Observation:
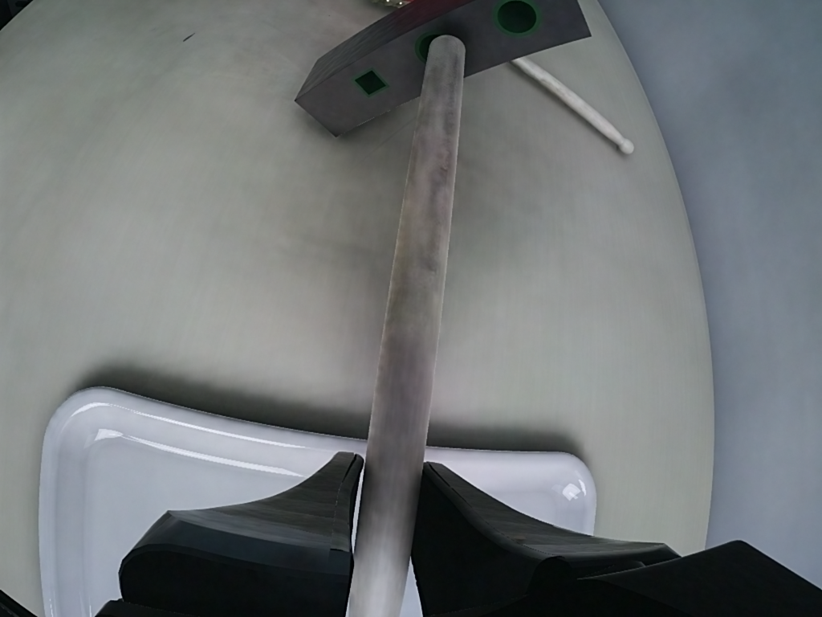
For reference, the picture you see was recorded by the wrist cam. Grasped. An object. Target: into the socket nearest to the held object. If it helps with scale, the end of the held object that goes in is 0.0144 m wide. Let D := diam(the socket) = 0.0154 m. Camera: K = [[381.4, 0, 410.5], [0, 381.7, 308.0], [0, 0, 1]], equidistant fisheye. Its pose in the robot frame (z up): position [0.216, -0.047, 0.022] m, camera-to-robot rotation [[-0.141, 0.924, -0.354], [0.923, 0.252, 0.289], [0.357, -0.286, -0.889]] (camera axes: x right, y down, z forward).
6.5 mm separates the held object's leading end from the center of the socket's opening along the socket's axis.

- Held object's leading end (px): (447, 46)
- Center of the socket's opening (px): (437, 49)
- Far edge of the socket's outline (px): (434, 63)
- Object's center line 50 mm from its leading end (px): (436, 132)
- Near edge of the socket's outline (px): (439, 34)
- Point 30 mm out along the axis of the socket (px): (429, 87)
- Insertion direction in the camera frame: [0.14, -0.92, 0.35]
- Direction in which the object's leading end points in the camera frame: [0.13, -0.96, 0.26]
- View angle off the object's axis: 35°
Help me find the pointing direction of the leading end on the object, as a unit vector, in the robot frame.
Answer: [-0.99, -0.05, 0.09]
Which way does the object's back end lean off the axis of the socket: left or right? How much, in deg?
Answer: Right, 1°
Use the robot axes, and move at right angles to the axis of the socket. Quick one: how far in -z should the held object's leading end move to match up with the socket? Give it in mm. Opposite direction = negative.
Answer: 7
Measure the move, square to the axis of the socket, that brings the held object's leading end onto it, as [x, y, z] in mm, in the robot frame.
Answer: [0.0, -2.2, -7.1]
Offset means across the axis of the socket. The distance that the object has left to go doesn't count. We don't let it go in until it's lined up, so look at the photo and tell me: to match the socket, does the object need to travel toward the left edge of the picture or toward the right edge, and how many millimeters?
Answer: Toward the left edge, 4 mm
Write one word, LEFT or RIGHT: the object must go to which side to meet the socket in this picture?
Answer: LEFT
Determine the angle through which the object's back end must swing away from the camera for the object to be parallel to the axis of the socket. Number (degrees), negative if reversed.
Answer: -6
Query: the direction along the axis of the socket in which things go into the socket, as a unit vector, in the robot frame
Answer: [-1.00, 0.00, 0.00]
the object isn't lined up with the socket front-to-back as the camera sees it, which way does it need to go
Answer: back, away from the camera
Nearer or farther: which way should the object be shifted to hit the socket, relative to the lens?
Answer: Farther
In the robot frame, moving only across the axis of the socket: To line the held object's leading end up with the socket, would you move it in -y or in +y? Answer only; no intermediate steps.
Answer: -y
